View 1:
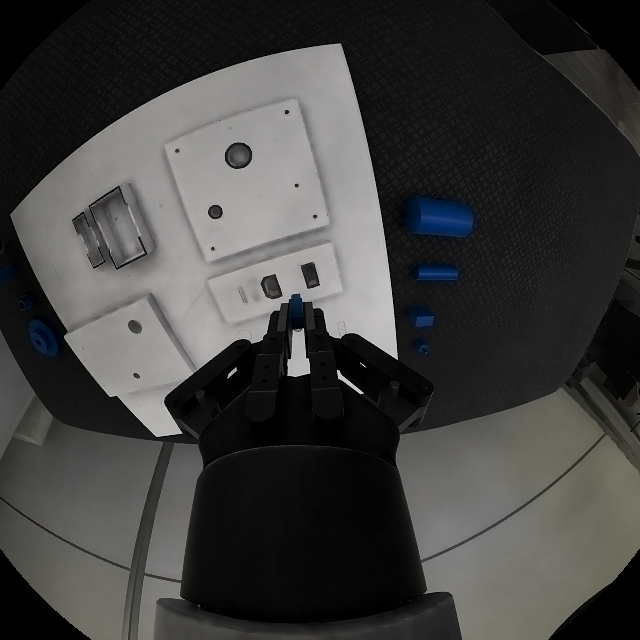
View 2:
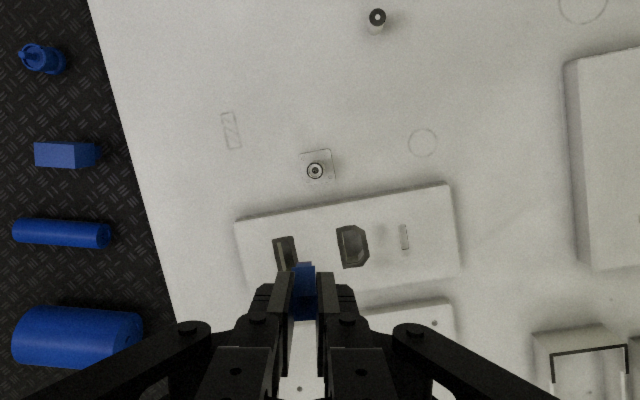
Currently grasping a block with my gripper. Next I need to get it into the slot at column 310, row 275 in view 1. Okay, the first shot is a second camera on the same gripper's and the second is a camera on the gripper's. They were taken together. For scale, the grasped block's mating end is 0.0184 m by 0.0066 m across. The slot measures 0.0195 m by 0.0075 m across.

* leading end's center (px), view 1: [297, 304]
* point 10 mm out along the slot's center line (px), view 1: [311, 280]
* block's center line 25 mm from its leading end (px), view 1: [297, 322]
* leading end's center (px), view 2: [305, 281]
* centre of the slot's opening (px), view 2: [286, 258]
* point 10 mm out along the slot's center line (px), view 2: [283, 264]
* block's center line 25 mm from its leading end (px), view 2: [304, 307]
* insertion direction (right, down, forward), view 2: [0.06, -0.19, 0.98]
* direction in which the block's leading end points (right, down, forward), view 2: [-0.02, -0.17, 0.98]
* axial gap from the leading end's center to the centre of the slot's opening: 0.0417 m
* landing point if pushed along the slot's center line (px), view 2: [313, 251]
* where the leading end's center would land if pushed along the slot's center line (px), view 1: [294, 281]
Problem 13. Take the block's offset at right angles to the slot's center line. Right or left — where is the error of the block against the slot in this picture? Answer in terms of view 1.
Left
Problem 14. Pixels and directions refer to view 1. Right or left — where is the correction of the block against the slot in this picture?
Right
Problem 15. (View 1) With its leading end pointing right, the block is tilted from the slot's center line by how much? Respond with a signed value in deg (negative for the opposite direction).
+5
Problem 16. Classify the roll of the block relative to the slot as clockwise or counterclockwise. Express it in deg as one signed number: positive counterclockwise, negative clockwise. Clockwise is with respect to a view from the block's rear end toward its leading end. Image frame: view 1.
-6
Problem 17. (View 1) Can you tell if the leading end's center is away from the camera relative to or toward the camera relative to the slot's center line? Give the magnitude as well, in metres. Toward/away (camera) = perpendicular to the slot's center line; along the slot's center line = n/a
away, 0.0027 m
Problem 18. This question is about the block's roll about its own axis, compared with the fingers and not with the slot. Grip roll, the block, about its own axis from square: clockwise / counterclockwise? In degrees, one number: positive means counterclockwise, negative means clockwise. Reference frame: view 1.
+6
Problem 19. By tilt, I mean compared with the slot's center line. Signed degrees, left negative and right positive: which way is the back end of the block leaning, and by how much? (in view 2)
+4°
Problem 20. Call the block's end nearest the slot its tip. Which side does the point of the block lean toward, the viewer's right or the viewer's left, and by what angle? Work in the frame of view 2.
The viewer's left, 4°
